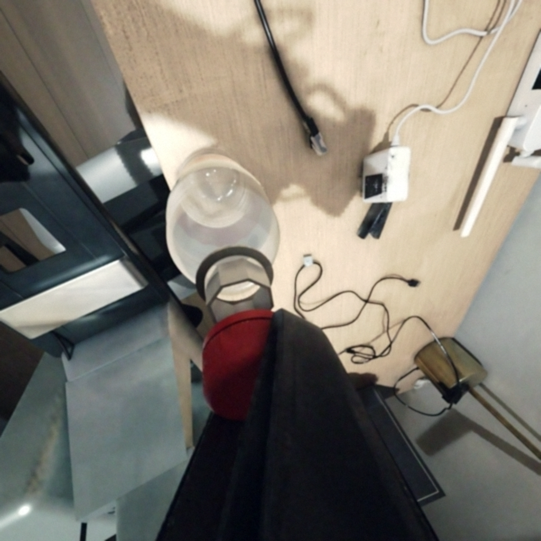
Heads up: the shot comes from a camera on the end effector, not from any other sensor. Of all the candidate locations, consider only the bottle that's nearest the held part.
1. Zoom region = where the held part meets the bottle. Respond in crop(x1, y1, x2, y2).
crop(180, 260, 330, 410)
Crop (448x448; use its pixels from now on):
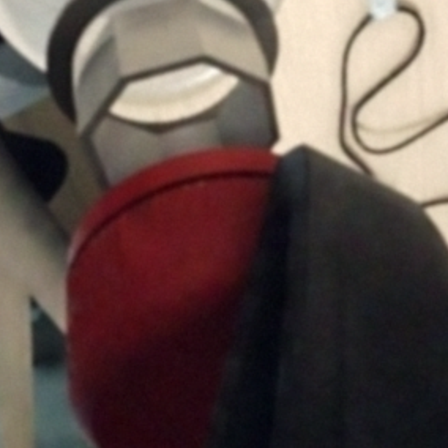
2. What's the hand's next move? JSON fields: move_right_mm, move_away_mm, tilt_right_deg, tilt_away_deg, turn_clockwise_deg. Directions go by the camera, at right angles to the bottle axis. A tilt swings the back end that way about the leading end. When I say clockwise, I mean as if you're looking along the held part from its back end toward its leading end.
{"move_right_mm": 0.1, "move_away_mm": -3.9, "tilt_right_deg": 2, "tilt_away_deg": 2, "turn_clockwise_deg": 0}
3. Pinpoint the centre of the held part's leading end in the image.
(212, 252)
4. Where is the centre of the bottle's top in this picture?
(185, 138)
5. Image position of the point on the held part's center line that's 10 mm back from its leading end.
(227, 333)
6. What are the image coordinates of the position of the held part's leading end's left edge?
(72, 287)
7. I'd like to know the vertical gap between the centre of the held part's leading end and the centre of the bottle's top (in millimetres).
15 mm
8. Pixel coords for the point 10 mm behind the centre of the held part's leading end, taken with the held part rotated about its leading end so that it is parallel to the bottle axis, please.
(231, 334)
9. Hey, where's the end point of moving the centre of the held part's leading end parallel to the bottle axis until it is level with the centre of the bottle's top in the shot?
(190, 160)
